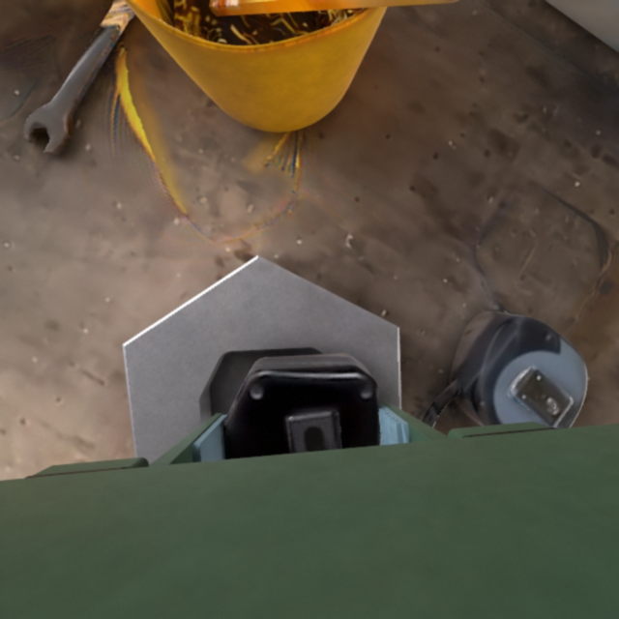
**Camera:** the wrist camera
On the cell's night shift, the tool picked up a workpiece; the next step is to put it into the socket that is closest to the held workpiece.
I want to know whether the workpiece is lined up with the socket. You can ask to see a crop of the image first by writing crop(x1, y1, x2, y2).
crop(80, 220, 450, 590)
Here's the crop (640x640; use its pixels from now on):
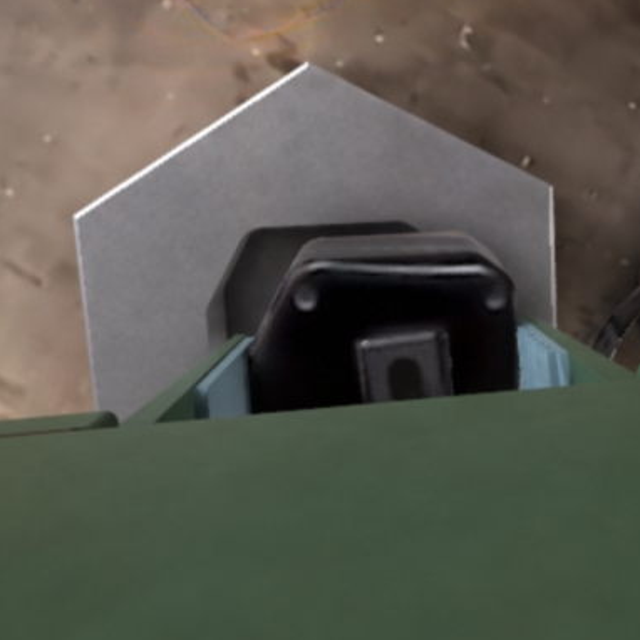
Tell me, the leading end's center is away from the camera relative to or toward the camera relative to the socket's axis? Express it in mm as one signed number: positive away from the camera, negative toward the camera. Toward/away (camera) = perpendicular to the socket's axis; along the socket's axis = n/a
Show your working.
Leading end at (384, 341), socket at (326, 333)
Gap along the axis ≈ 2.0 mm
Pushed straight in, it lands at (384, 338)
Its miss has a component of 2.0 px away from the camera
Scale that way ≈ 3.02 px/mm
Offset = 2.0 / 3.02 = 0.7 mm
Answer: 0.7
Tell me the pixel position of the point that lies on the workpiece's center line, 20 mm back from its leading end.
(386, 371)
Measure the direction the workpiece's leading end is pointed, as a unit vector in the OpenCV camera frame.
[-0.05, -0.09, 1.00]
